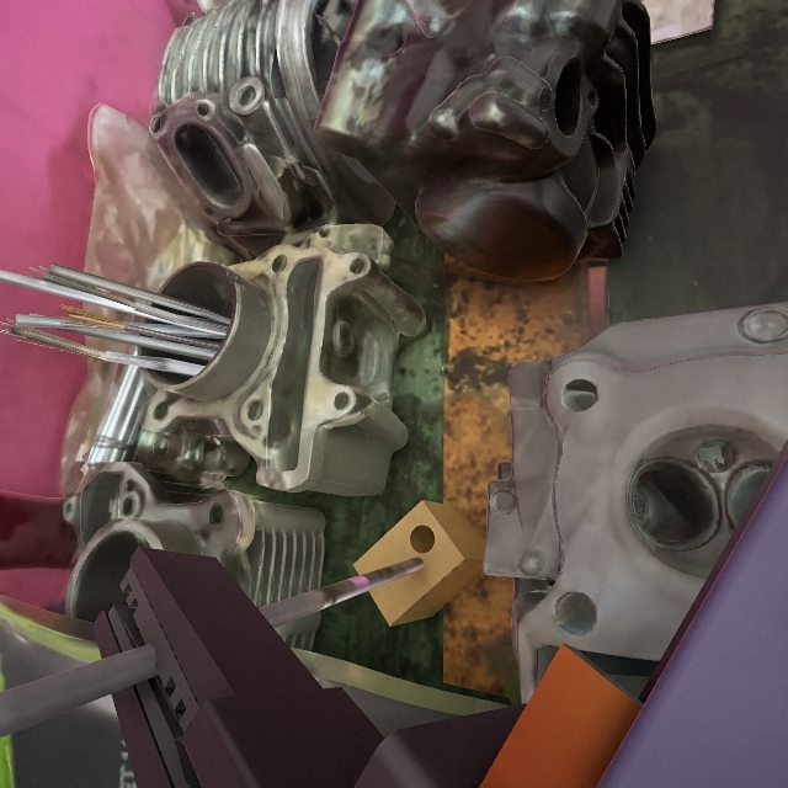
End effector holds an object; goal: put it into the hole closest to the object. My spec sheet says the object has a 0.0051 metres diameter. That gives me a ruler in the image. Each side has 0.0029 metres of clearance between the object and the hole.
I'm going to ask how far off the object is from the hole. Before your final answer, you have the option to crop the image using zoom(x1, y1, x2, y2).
zoom(360, 500, 490, 630)
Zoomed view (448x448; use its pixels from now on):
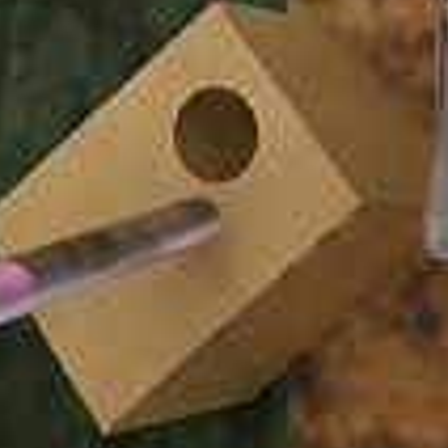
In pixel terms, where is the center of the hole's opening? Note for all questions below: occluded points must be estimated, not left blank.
[215, 134]
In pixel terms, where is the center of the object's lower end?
[203, 217]
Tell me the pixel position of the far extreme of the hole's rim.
[173, 134]
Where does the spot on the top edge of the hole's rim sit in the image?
[215, 85]
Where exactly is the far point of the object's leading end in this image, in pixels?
[181, 217]
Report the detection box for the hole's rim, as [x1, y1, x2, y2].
[173, 86, 258, 183]
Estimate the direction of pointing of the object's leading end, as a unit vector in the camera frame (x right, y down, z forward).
[0.34, 0.19, 0.92]
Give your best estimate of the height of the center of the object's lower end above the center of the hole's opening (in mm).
2.2 mm
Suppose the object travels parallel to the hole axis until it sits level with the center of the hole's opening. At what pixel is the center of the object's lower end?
[211, 217]
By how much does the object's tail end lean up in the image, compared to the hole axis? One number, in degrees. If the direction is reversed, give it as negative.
-5
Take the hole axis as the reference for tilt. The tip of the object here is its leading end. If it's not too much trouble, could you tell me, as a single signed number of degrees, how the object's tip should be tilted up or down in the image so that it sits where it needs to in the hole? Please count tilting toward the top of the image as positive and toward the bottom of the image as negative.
-5°
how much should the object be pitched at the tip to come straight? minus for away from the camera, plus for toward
+8°
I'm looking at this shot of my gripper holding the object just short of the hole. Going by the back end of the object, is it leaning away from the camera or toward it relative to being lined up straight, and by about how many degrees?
Toward the camera, 8°
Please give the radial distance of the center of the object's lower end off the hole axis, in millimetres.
9.3 mm
